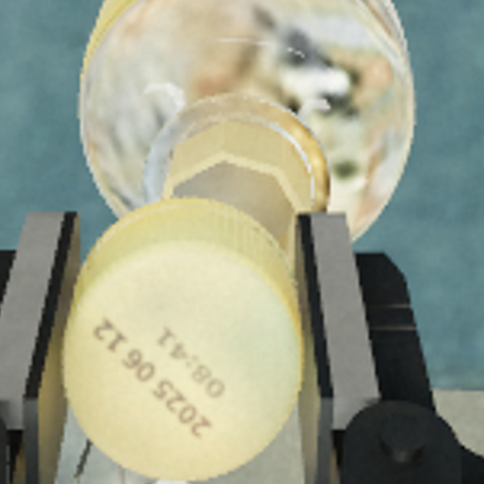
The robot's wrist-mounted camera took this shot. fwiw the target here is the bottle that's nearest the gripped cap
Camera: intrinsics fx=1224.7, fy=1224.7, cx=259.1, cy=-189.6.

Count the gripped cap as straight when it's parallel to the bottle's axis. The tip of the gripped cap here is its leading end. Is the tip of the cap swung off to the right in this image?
No.
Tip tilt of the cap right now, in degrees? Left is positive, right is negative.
+3°
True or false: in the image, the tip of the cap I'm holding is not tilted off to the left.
False
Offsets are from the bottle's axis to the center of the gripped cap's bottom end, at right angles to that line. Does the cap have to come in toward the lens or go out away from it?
out
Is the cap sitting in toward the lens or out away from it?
in
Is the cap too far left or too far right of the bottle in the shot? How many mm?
Left, 4.6 mm
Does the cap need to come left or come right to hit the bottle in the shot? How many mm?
Right, 4.6 mm
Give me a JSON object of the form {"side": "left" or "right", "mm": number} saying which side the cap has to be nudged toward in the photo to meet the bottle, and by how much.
{"side": "right", "mm": 4.6}
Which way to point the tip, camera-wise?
Toward the camera.
